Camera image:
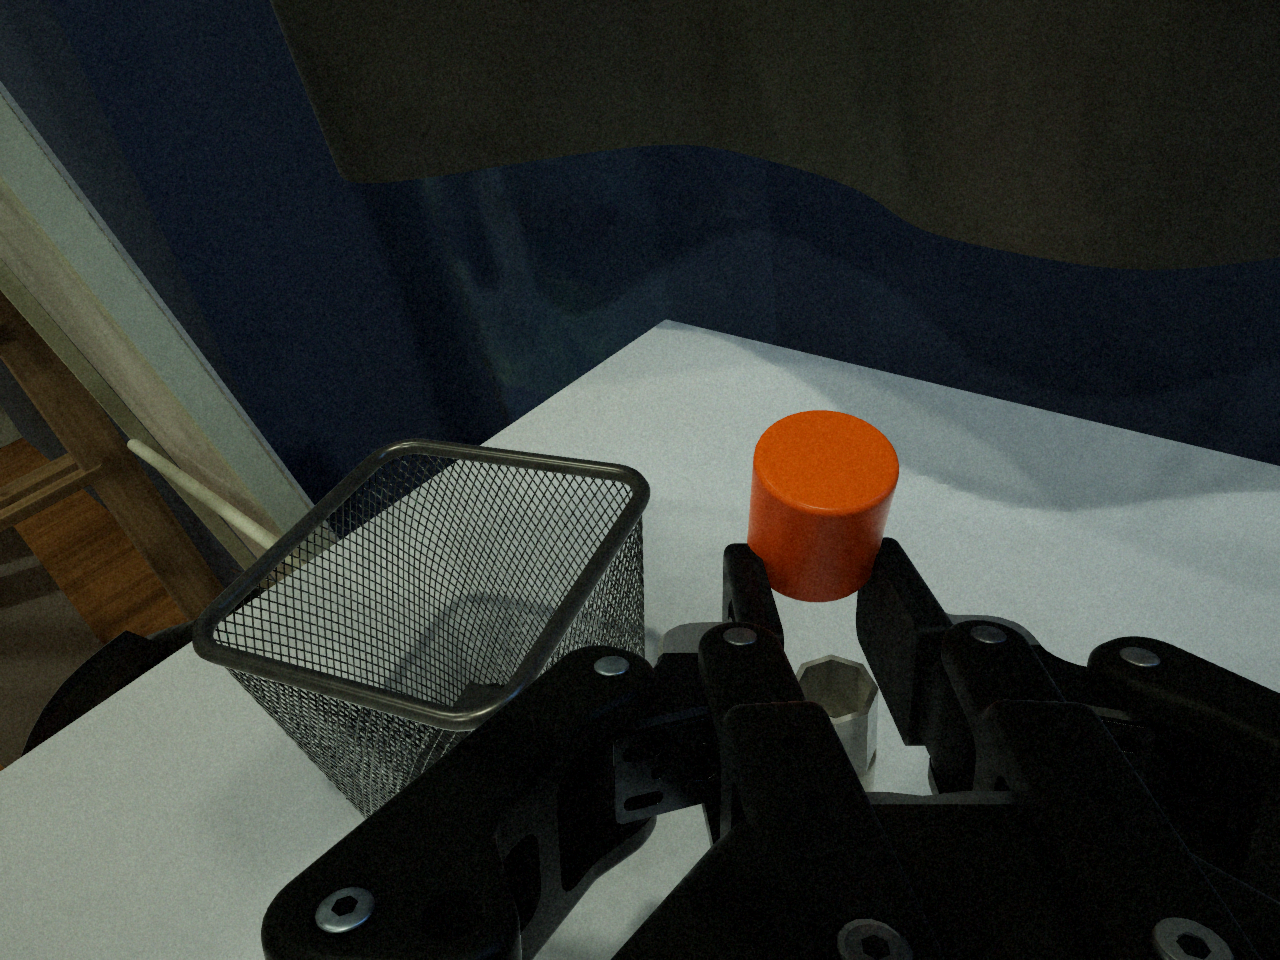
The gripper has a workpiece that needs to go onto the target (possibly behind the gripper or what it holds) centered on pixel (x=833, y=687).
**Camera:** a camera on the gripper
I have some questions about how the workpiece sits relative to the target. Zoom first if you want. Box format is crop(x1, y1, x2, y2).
crop(630, 330, 1180, 880)
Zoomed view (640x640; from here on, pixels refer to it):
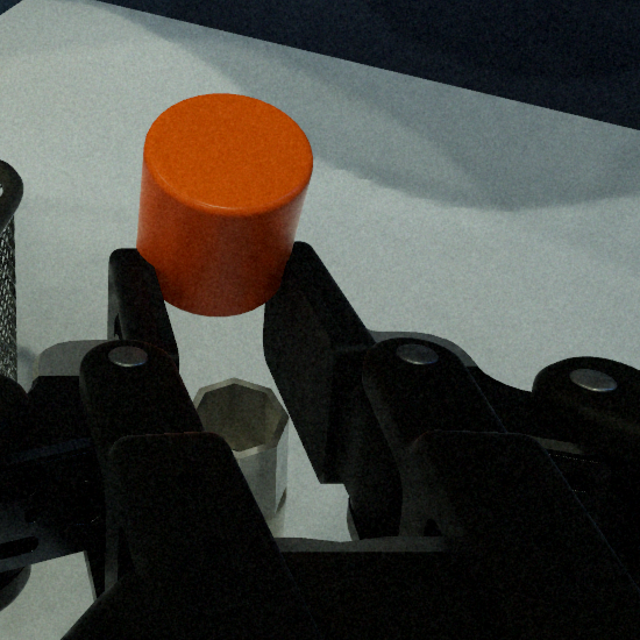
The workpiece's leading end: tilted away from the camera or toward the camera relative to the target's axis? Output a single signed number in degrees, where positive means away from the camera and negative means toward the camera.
10
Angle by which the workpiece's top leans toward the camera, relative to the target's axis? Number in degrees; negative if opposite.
10
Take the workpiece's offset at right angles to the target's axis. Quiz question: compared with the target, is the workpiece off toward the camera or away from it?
Toward it
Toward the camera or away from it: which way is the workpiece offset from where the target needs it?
Toward
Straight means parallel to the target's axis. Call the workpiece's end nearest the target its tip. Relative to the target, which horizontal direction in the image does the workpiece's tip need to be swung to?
Right
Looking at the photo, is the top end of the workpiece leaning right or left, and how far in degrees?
Right, 7°
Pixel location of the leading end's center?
(210, 258)
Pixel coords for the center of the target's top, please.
(237, 416)
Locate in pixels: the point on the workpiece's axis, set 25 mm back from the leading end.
(227, 154)
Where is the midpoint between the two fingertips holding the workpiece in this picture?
(206, 293)
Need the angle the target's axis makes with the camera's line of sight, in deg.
39°
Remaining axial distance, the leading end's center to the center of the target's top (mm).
42 mm
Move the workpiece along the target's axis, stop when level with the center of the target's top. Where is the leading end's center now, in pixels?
(216, 423)
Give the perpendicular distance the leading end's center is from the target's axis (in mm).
4 mm
